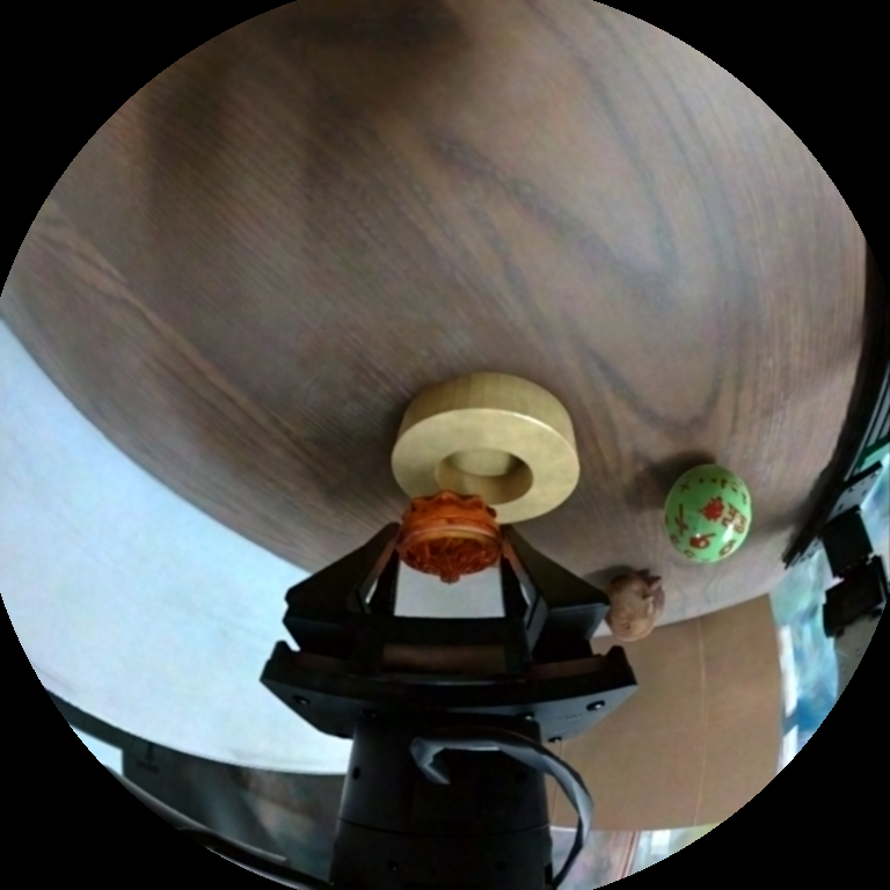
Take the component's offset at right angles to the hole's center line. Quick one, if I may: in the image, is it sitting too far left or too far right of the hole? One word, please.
left
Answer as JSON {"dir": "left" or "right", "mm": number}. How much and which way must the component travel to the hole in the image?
{"dir": "right", "mm": 16}
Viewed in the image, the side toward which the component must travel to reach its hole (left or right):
Right
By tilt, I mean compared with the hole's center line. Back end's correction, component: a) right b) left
b
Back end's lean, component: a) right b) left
a
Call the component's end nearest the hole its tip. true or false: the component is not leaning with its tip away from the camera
false
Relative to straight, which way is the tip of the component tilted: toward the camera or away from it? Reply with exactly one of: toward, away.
away
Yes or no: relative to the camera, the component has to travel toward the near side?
Yes
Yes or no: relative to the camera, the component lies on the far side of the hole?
Yes
